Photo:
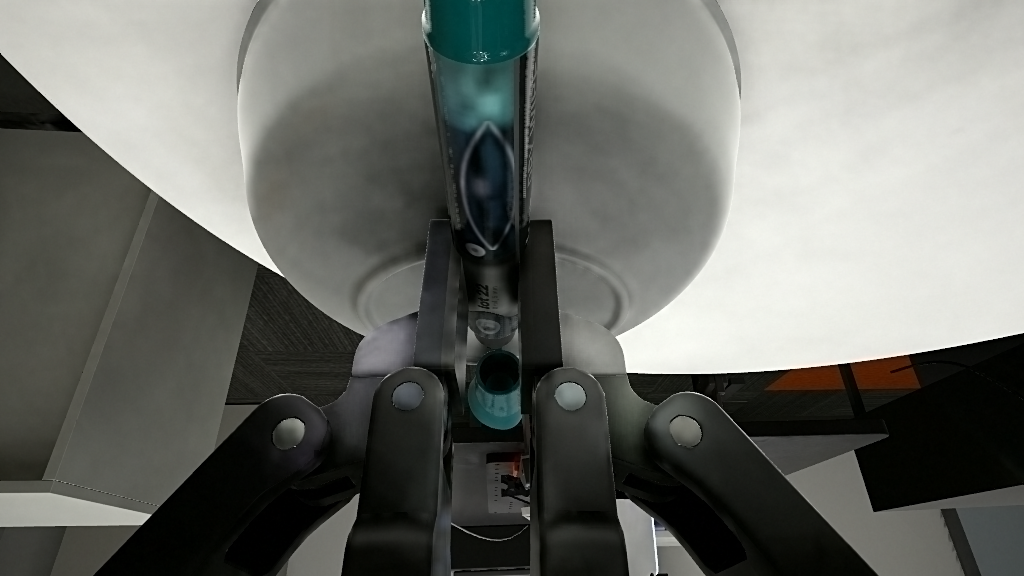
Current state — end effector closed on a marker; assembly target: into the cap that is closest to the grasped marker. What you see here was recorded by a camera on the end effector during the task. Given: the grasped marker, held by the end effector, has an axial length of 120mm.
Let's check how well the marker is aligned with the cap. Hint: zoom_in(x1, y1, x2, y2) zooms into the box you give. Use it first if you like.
zoom_in(460, 290, 580, 410)
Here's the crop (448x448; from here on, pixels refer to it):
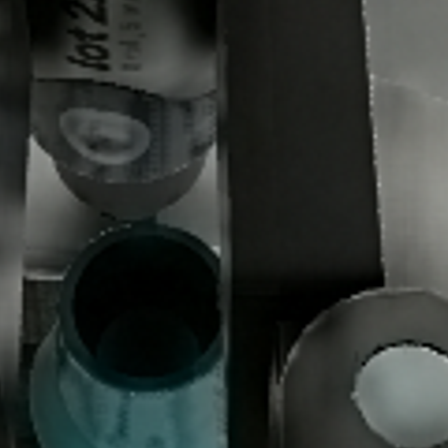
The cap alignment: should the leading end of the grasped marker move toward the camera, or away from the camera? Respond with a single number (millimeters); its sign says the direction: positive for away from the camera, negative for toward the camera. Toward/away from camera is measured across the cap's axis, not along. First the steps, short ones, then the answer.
Leading end at x=142, y=210, cap at x=147, y=305
Gap along the axis ≈ 17.1 mm
Pushed straight in, it lands at x=143, y=285
Its miss has a component of 20.4 px away from the camera
Scale that way ≈ 10.45 px/mm
Offset = 20.4 / 10.45 = 2.0 mm
=> -2.0
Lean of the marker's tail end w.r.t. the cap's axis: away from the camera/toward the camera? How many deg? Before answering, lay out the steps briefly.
If it were straight, the marker would be seen about 23° from end-on
It's seen about 23° from end-on
Its tail end leans 23 - 23 = 0°
=> 0°
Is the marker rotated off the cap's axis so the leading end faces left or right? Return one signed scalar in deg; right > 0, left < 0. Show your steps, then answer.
Leading end at x=142, y=210
30 mm back along its center line: x=136, y=44
If it were straight, that would be at x=140, y=42
The difference has a component of 3.5 px left
At about 14.24 px/mm, that's 3.5 / 14.24 = 0.2 mm
Its tail end leans asin(0.2 / 30) = 0° that way
=> 0
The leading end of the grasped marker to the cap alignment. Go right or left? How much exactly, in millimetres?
0.4 mm right
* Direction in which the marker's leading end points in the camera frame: [-0.01, 0.48, 0.88]
